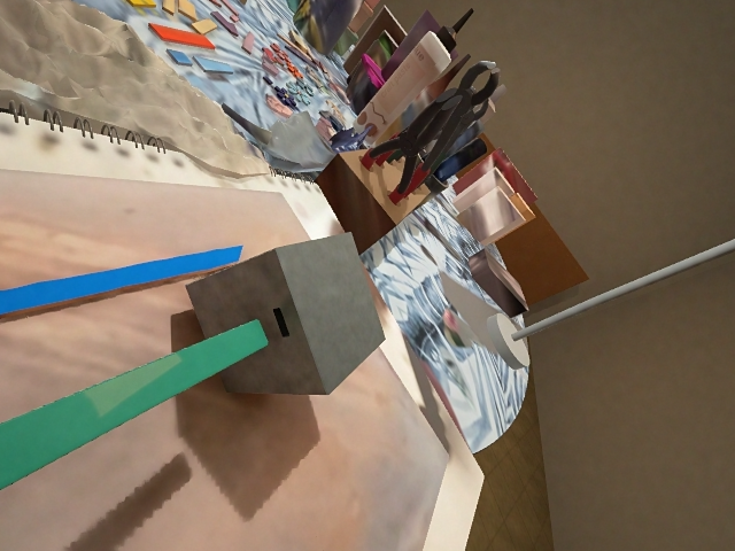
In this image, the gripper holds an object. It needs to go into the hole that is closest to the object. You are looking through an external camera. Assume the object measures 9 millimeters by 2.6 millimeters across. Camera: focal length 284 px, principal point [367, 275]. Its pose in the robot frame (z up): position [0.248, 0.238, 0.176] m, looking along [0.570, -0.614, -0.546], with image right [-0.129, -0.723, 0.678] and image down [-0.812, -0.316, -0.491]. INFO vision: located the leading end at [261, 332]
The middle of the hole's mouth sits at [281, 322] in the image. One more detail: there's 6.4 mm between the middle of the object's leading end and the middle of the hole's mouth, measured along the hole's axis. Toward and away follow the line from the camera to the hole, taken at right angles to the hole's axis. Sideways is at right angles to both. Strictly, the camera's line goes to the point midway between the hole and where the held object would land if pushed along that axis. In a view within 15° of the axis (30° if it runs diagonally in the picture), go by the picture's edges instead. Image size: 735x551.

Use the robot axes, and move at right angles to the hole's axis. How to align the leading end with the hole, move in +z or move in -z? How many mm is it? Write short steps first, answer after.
Move down in the image ≈ 0.0 mm, along [-0.79, -0.60, -0.12]
Move away from the camera ≈ -2.5 mm, along [0.10, 0.08, -0.99]
z: 0.0 × -0.12 + -2.5 × -0.99 = 2.5 mm
Answer: +z, 2.5 mm

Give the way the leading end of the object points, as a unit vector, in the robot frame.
[0.60, -0.77, -0.21]

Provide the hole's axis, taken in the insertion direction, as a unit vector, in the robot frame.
[0.61, -0.79, 0.00]

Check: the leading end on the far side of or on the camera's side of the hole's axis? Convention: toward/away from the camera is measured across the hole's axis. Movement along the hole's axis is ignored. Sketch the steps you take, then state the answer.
Leading end at [261, 332], hole at [281, 322]
Gap along the axis ≈ 6.4 mm
Pushed straight in, it lands at [277, 324]
Its miss has a component of 4.7 px away from the camera
Scale that way ≈ 1.9 px/mm
Offset = 4.7 / 1.9 = 2.5 mm
Answer: Far side

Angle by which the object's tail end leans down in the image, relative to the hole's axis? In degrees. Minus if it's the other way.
-1

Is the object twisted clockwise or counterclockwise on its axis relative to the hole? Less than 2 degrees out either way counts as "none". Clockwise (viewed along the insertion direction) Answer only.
Counterclockwise

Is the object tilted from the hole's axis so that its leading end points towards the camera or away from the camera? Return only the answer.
Away

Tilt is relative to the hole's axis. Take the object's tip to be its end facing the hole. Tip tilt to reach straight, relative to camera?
12° toward the camera.

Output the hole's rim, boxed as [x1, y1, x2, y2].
[272, 307, 290, 337]

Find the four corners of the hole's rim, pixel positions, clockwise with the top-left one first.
[272, 309], [279, 307], [290, 336], [282, 337]

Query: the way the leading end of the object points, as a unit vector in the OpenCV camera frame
[0.34, -0.14, 0.93]

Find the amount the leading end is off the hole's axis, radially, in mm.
2.5 mm
